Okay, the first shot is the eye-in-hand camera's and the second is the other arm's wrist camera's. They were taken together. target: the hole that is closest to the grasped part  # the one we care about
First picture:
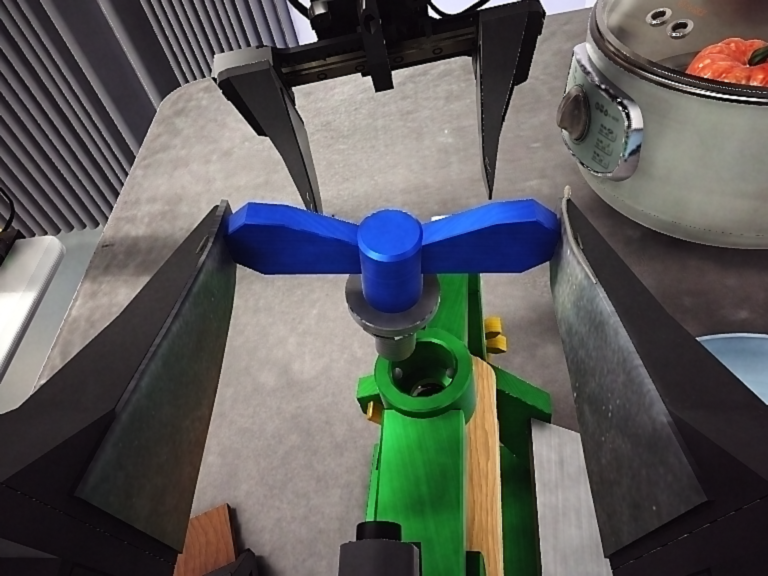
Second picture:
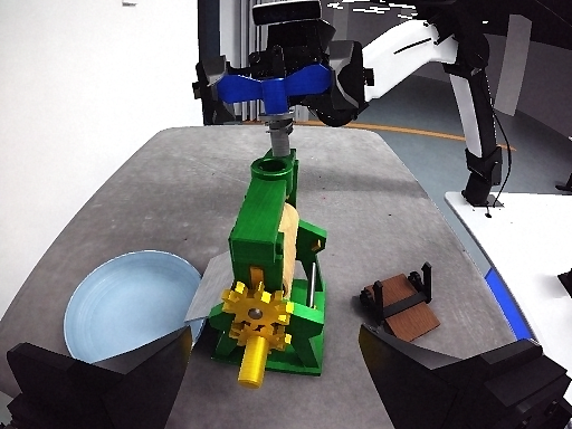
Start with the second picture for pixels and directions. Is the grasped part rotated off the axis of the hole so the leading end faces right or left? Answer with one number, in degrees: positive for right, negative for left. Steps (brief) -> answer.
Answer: Leading end at (281, 156)
50 mm back along its center line: (273, 82)
If it were straight, that would be at (283, 83)
The difference has a component of 10.8 px left
At about 1.61 px/mm, that's 10.8 / 1.61 = 6.7 mm
Its upper end leans asin(6.7 / 50) = 8° that way, so its leading end points right
Final answer: 8
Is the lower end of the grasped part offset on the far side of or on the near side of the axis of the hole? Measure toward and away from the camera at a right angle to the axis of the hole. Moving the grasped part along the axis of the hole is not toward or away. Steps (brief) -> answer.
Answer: The second picture: leading end at (281, 156), hole at (272, 165)
The first picture: leading end at (395, 345), hole at (422, 366)
Let g be the gap along the axis, d the offset away from the second picture's camera, and s the offset to the right in the second picture
s ≈ 6.8 mm
In the second picture it looks 5.9 mm out along the axis: 0.9 g + 0.43 d - 0.01 s = 5.9
In the first picture it looks 7.7 mm out along the axis: 0.55 g - 0.83 d + 0.09 s = 7.7
Solving: g = 8.1 mm, d = -3.1 mm
Final answer: Near side
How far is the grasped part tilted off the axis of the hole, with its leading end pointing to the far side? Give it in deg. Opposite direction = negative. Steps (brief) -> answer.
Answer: If it were straight, the grasped part would be seen about 66° from end-on
It's seen about 74° from end-on
Its upper end leans 74 - 66 = 8° to the far side, so its leading end points to the near side
Final answer: -8
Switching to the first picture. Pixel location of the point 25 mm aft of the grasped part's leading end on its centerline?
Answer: (393, 299)
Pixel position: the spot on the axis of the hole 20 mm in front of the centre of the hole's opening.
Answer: (413, 326)
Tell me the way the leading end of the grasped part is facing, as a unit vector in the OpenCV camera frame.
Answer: [0.04, 0.56, 0.83]
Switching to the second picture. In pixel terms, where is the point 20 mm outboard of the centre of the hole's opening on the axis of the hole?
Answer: (272, 138)
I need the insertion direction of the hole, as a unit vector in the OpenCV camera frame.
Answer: [-0.03, 0.81, 0.59]
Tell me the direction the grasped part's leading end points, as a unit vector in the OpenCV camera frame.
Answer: [0.11, 0.87, 0.48]
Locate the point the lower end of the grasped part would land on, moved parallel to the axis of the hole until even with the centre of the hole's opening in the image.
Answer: (281, 167)
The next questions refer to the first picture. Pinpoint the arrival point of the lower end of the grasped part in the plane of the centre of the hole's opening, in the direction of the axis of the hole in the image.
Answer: (399, 360)
